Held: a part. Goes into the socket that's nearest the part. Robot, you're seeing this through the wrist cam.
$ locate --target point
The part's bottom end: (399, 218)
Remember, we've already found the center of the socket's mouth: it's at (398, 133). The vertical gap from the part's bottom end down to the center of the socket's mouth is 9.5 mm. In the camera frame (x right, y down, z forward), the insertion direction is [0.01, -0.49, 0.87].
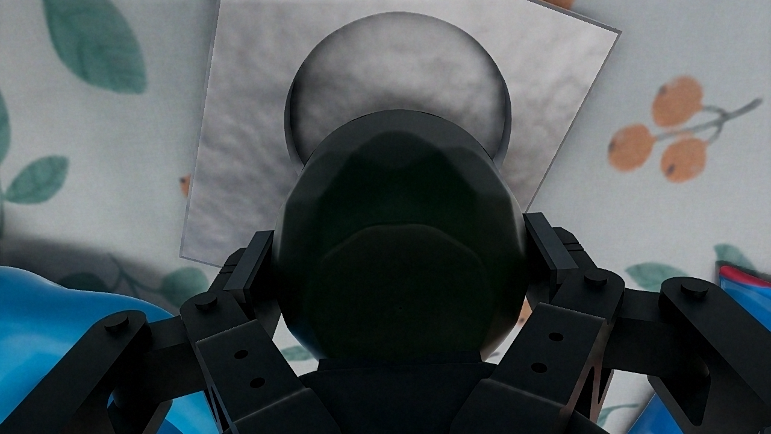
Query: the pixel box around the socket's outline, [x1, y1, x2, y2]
[284, 12, 511, 230]

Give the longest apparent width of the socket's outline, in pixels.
228 px

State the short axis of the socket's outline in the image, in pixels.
218 px

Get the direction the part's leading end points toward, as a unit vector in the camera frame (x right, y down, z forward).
[0.03, -0.32, 0.95]

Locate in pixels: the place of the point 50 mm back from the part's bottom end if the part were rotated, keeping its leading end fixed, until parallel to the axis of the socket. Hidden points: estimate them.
(402, 305)

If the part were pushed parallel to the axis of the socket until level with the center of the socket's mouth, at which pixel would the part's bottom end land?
(398, 205)

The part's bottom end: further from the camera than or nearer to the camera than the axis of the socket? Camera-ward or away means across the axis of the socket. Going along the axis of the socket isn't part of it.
further

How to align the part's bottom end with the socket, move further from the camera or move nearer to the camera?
nearer

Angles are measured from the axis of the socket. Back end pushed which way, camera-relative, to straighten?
Away from the camera.
